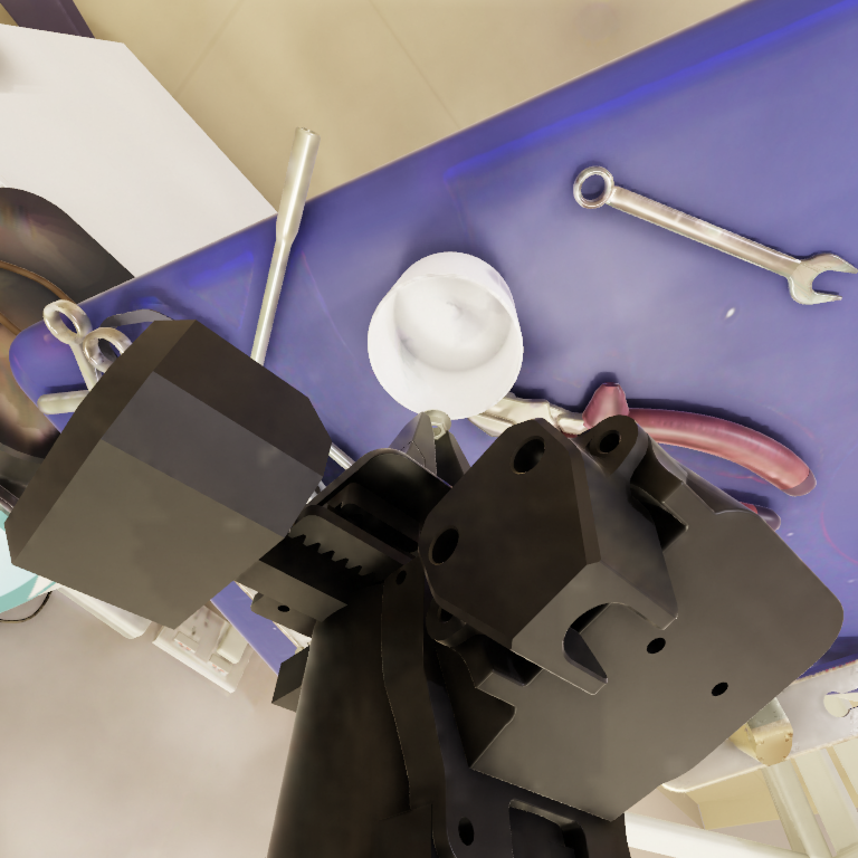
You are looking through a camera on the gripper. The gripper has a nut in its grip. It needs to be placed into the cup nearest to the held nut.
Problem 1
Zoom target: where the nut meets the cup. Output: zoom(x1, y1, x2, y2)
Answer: zoom(330, 250, 650, 570)
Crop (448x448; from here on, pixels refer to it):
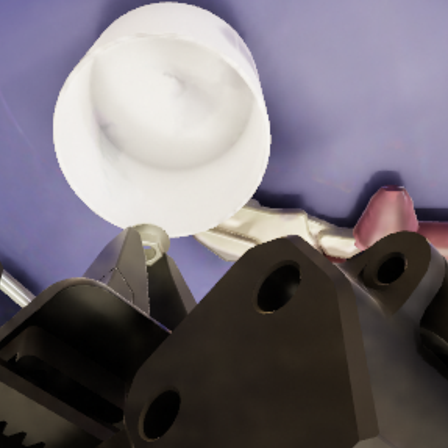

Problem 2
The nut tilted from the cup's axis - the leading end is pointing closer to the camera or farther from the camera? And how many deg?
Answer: Closer, 4.1°

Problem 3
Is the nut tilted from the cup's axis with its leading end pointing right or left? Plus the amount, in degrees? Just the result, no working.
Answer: Left, 7.2°

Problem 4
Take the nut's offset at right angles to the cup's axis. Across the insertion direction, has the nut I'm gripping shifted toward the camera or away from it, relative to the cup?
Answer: It has shifted away from the camera.

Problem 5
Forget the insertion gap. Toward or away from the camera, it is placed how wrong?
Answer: Too far away from the camera

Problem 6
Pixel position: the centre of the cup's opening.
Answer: [159, 143]

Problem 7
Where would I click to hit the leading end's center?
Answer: [145, 241]

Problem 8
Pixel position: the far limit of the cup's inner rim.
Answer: [140, 231]

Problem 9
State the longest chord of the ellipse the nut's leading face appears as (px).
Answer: 48 px

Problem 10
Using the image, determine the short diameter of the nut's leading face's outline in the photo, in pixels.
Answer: 38 px

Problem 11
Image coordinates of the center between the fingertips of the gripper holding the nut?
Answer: [134, 250]

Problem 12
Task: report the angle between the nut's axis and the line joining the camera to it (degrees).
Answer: 37.7°

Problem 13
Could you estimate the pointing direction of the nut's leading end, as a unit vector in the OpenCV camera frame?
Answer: [0.01, -0.62, 0.78]

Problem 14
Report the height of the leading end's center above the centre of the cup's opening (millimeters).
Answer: 26 mm

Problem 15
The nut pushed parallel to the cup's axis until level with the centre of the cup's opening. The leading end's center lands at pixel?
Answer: [155, 198]

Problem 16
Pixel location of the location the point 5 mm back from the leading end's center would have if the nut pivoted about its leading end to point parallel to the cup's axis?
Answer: [143, 251]
